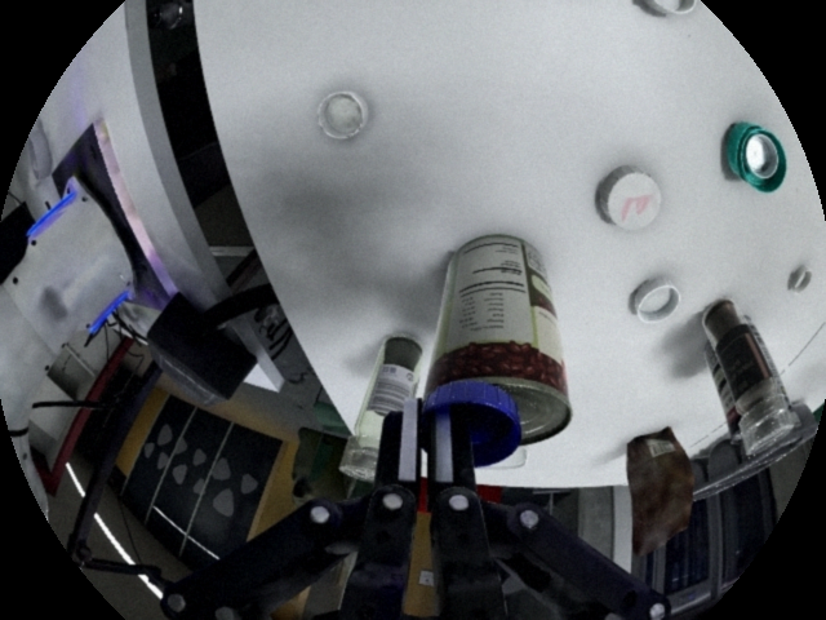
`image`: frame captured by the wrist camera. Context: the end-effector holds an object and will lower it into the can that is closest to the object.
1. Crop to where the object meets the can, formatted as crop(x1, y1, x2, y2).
crop(220, 140, 670, 590)
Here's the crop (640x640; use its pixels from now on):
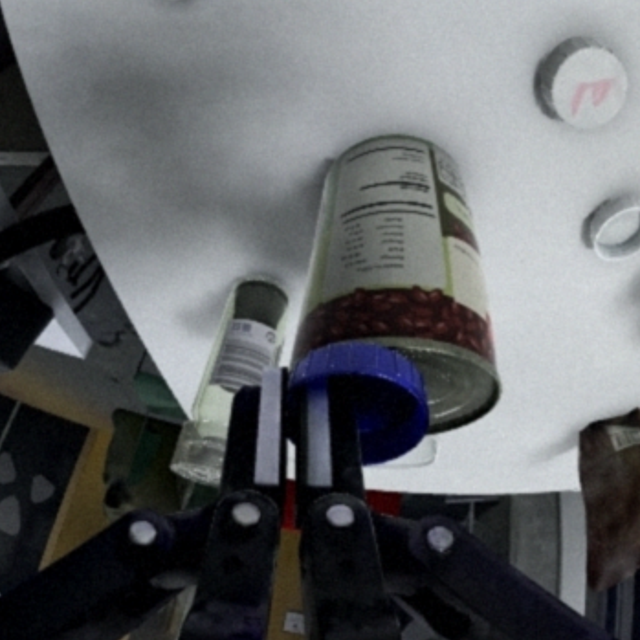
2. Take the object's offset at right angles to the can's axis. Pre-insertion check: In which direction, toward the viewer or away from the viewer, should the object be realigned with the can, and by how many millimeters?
Away from the viewer, 24.9 mm
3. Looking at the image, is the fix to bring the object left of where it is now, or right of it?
The fix is to bring it right.
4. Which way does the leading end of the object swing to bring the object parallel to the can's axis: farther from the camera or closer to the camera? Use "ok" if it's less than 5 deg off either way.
Closer
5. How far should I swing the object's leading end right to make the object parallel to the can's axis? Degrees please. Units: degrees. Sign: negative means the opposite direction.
1.5
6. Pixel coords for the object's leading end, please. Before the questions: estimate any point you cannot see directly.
[356, 392]
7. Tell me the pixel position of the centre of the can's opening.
[391, 402]
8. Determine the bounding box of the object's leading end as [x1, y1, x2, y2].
[288, 339, 425, 434]
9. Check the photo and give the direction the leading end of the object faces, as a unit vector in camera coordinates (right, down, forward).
[0.22, -0.43, 0.87]
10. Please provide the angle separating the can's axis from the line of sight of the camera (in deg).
66.6 deg
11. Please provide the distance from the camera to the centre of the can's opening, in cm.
14.5 cm
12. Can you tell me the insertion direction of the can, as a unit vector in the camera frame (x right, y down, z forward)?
[0.20, -0.70, 0.68]
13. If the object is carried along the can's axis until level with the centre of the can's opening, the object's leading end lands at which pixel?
[358, 367]
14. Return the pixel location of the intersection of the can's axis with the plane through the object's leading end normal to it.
[389, 425]
